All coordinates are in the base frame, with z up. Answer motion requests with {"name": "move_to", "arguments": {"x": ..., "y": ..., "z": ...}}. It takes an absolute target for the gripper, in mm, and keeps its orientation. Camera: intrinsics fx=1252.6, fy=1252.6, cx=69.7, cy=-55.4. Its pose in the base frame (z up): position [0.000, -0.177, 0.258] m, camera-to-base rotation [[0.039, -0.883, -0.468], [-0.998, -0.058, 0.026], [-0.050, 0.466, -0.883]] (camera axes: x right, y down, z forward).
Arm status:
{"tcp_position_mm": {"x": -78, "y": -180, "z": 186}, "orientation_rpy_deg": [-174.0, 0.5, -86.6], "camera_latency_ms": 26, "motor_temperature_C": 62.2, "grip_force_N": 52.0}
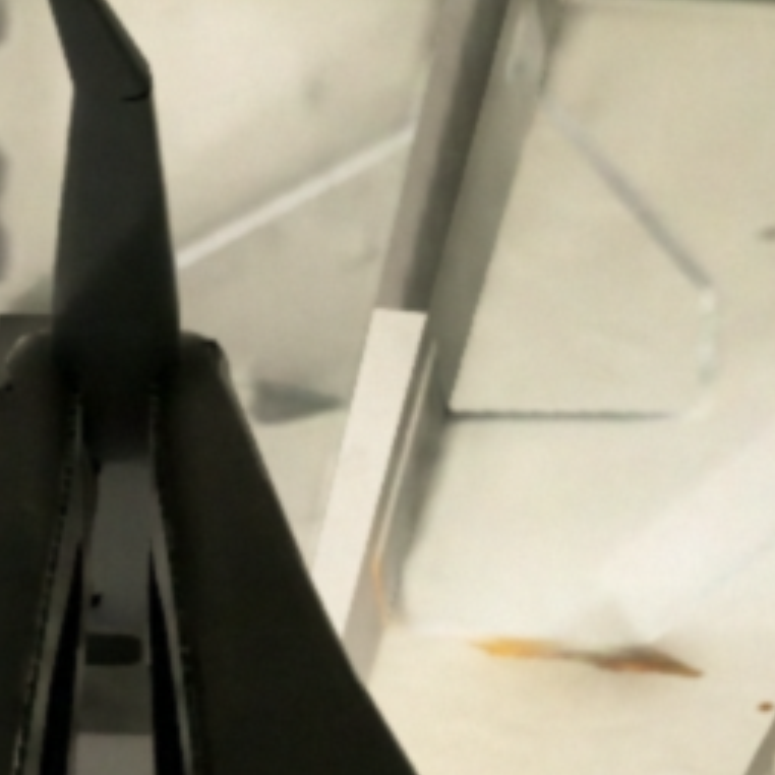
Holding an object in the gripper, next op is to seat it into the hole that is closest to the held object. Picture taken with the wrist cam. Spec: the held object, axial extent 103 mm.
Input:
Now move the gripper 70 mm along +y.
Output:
{"name": "move_to", "arguments": {"x": -78, "y": -110, "z": 186}}
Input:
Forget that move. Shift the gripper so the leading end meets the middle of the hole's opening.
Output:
{"name": "move_to", "arguments": {"x": -81, "y": -178, "z": 188}}
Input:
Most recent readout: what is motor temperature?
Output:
62.2 C
